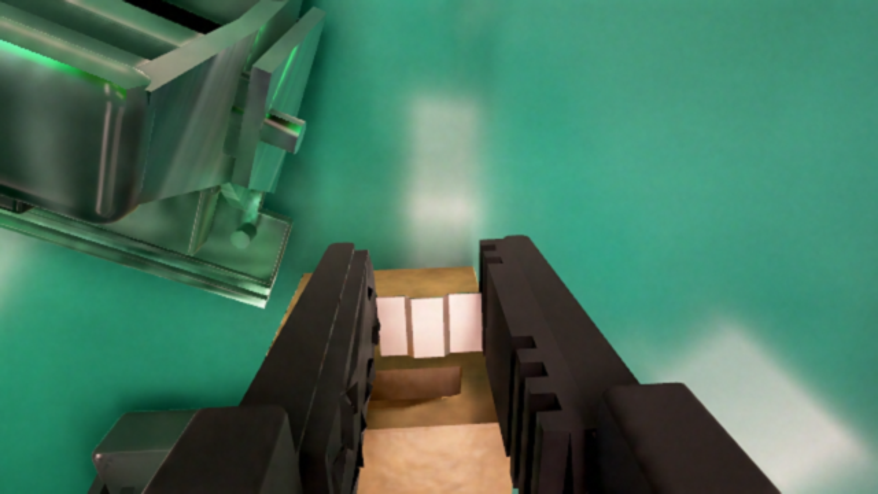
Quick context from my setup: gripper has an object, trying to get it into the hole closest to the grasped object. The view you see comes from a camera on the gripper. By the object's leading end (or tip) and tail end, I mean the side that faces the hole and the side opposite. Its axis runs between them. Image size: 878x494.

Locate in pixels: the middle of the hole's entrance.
(390, 388)

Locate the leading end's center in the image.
(433, 351)

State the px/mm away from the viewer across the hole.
4.5

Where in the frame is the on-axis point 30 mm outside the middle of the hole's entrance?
(375, 202)

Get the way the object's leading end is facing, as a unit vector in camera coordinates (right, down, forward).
[0.03, 0.92, 0.38]

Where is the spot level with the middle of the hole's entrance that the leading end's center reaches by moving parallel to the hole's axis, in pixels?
(434, 373)

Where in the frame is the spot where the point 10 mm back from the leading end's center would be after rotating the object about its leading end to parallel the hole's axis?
(432, 295)

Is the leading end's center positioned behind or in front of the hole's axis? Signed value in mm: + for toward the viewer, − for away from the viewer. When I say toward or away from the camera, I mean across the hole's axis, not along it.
-2.8

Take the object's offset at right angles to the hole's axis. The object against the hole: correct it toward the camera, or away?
toward the camera

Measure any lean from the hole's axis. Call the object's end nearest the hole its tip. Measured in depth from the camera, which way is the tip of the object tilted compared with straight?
Toward the camera

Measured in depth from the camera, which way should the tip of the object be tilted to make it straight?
Away from the camera
